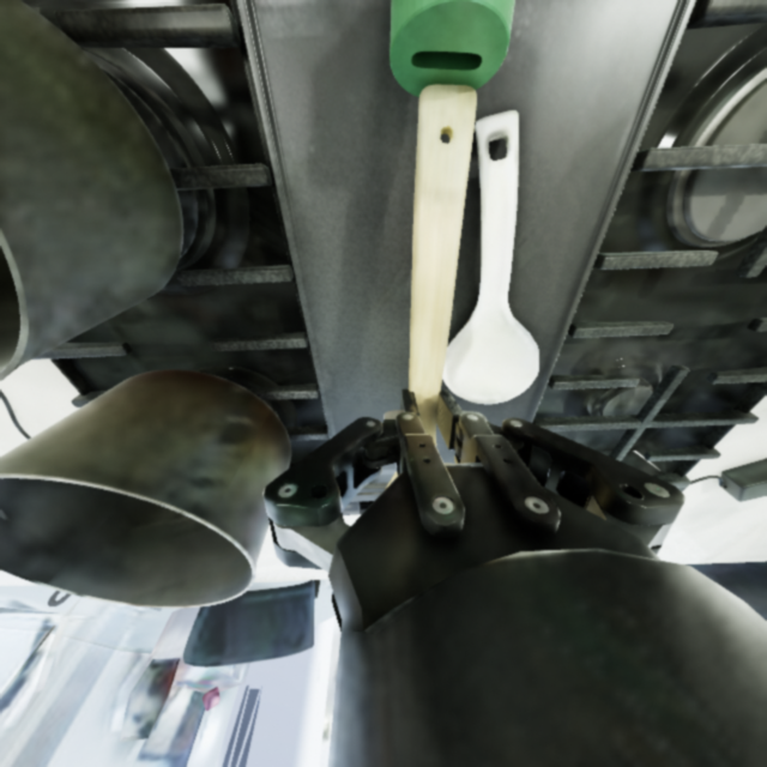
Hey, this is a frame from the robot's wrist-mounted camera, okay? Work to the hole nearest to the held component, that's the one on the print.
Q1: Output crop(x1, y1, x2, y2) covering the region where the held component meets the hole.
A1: crop(270, 20, 590, 340)
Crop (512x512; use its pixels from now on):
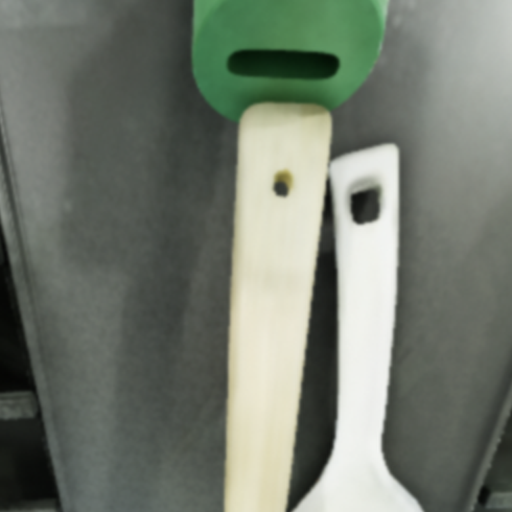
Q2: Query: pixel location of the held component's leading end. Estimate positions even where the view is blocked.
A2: (286, 110)
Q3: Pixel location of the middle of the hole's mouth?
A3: (283, 64)
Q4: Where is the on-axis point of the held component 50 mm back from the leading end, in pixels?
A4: (272, 314)
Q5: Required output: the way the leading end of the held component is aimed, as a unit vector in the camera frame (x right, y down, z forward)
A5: [0.01, -0.95, -0.31]
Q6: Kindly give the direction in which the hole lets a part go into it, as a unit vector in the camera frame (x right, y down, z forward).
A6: [0.03, -0.94, -0.33]
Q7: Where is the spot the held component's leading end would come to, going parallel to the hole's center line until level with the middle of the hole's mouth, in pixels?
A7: (287, 101)
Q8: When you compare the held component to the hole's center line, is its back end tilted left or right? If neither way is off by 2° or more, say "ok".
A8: ok
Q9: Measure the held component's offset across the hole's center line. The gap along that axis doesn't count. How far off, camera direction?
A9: 13 mm too far from the camera.
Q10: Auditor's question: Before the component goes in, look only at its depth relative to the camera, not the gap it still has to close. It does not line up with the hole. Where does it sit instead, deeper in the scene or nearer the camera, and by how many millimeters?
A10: Deeper in the scene, 13 mm
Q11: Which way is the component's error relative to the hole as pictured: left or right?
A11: Right
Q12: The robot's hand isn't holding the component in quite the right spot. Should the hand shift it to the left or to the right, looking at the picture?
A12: It should shift it to the left.
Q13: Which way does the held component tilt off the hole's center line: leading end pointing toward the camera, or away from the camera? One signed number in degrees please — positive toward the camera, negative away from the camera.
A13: -1.3
